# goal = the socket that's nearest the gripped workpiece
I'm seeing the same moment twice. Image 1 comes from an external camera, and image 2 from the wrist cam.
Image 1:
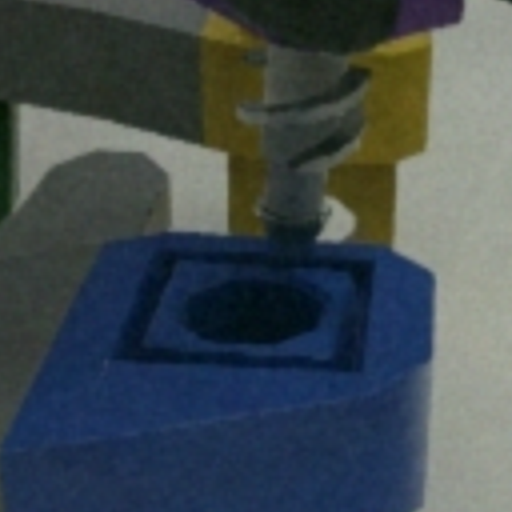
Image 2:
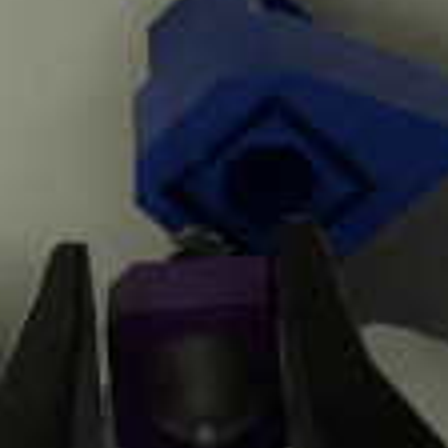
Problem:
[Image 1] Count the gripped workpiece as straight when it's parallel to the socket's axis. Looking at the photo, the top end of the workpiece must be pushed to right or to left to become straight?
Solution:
left
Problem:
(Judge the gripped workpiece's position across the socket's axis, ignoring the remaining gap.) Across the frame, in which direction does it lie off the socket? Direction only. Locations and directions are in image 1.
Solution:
right
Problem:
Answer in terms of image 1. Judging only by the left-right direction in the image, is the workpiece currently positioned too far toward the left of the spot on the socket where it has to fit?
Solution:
No
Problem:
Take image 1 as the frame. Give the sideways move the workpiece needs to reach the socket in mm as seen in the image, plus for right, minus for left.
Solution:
-3.5 mm
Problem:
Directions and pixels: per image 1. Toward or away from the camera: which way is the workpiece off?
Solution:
Away from the camera
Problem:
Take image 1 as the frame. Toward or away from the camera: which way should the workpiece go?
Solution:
Toward the camera
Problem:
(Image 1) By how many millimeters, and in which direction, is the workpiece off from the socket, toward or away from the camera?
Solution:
10.8 mm away from the camera
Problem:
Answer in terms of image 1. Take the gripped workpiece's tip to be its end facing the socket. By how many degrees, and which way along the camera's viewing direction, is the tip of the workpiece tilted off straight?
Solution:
3.1° away from the camera
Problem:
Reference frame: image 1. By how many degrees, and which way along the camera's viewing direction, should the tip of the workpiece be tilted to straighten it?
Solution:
3.1° toward the camera
